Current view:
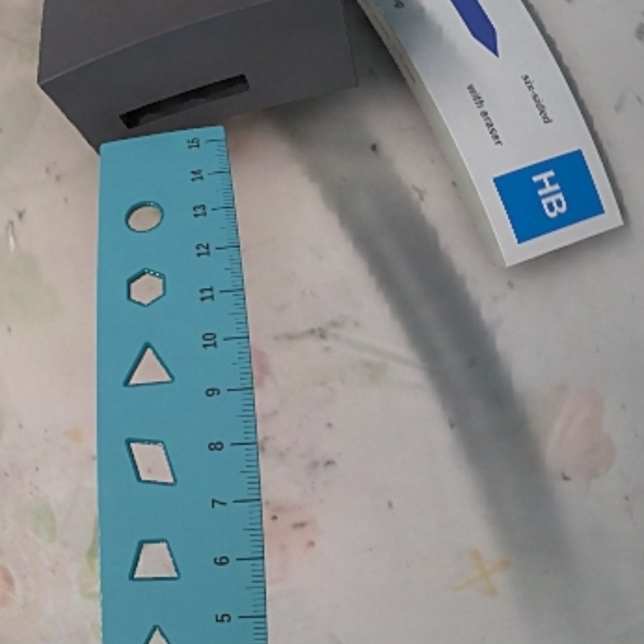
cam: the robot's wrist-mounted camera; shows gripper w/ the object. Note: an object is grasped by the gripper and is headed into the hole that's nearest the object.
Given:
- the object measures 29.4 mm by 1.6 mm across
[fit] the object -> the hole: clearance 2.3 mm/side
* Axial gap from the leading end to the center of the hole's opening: 15.9 mm
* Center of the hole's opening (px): [183, 101]
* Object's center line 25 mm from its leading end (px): [165, 217]
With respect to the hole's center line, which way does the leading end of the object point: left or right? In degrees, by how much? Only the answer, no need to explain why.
4 degrees right
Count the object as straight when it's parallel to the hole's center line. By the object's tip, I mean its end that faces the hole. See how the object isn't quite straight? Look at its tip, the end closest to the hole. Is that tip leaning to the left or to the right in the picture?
Right
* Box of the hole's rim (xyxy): [118, 73, 251, 129]
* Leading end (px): [161, 135]
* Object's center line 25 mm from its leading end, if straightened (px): [172, 215]
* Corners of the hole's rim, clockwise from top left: [118, 115], [244, 73], [251, 90], [128, 129]
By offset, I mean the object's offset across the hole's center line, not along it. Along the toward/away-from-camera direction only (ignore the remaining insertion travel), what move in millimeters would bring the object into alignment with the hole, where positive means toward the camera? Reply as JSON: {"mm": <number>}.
{"mm": -4.1}
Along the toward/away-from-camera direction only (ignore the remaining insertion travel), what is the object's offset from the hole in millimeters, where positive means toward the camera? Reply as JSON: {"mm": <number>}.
{"mm": 4.1}
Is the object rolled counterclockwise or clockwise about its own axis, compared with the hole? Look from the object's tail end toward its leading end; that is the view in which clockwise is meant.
Clockwise
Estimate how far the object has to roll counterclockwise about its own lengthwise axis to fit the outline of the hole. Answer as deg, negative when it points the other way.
11
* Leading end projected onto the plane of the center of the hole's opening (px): [155, 93]
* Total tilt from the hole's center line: 4 degrees
